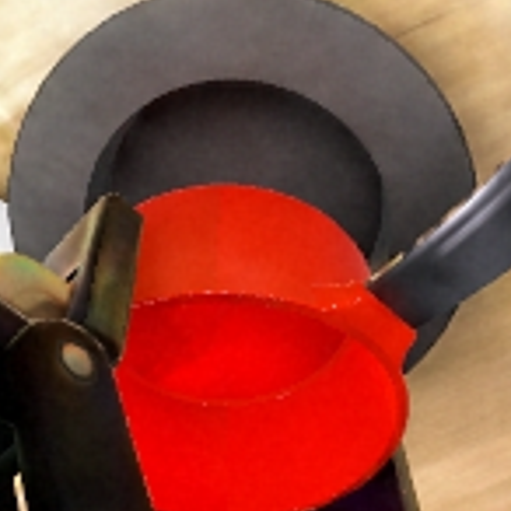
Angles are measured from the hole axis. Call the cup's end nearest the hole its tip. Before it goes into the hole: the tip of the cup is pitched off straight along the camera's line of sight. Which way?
Toward the lens
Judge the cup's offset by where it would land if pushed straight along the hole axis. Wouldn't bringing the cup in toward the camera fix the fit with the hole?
Yes
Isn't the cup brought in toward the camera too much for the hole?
No
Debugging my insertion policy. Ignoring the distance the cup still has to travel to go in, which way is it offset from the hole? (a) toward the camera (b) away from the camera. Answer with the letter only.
b
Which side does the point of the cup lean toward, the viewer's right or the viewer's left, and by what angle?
The viewer's left, 10°
